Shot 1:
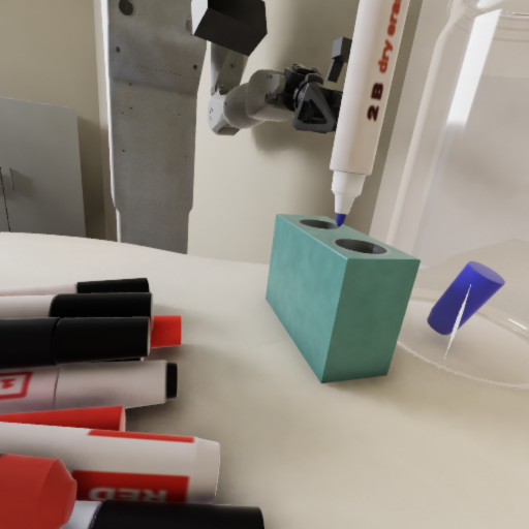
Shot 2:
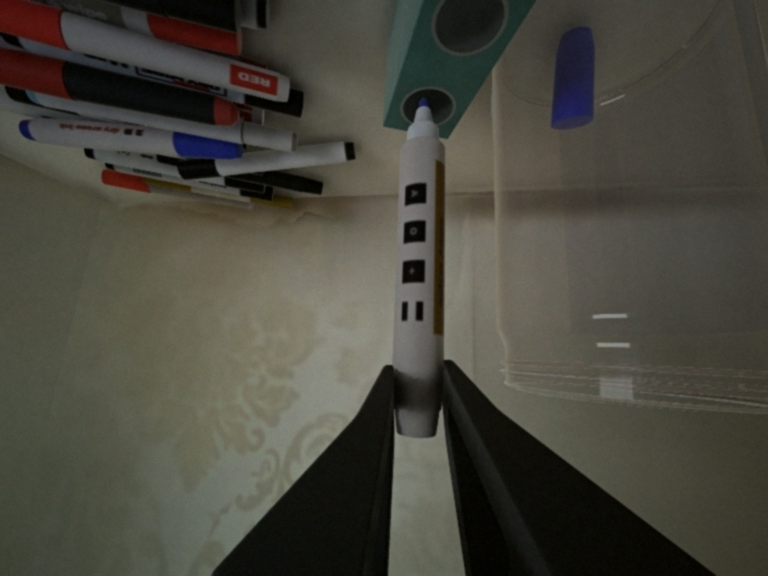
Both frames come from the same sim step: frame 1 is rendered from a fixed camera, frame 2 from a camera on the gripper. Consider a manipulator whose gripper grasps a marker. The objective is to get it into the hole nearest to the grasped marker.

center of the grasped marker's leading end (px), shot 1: (338, 226)
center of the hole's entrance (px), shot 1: (360, 245)
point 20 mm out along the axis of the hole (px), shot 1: (371, 198)
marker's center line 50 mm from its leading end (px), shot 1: (363, 102)
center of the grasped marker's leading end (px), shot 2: (423, 98)
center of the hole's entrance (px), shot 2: (427, 108)
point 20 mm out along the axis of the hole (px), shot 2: (426, 149)
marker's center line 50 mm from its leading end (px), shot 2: (421, 214)
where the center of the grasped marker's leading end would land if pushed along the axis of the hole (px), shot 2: (424, 86)
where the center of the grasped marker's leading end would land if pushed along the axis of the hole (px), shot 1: (336, 238)
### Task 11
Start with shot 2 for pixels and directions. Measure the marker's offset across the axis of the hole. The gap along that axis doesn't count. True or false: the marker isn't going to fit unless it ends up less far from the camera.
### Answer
False
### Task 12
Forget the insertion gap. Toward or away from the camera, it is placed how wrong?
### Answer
Too much toward the camera
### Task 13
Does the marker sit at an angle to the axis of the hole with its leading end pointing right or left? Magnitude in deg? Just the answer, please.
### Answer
0°
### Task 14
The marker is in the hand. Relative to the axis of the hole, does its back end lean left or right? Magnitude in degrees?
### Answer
0°
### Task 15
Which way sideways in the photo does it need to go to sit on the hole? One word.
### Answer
right
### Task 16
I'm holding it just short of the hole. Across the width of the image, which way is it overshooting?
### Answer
To the left.
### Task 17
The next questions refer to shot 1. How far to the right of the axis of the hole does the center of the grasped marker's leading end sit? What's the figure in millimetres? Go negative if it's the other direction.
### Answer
-10.6
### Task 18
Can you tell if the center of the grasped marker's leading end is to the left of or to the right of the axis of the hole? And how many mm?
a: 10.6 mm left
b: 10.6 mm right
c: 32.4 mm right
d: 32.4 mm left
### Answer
a
